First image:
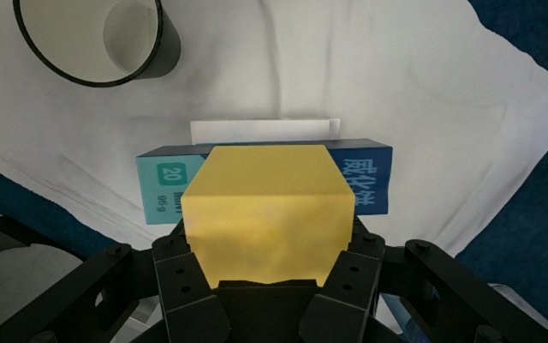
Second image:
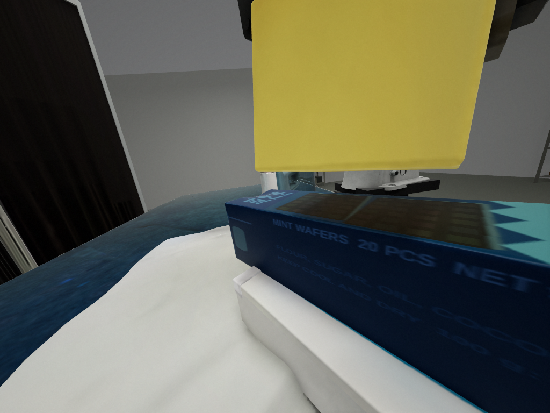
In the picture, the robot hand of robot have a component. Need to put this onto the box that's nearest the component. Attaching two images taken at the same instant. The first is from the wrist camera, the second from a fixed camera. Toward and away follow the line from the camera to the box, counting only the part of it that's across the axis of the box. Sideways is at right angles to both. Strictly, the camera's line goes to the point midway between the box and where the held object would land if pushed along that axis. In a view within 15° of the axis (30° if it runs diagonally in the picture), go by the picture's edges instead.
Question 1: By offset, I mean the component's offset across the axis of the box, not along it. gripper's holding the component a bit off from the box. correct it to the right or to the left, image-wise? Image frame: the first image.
to the left
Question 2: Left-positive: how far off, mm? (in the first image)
-2.2 mm
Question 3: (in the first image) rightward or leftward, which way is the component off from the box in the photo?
rightward
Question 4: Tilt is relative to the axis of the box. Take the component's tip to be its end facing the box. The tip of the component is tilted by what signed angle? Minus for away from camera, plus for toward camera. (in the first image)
+8°
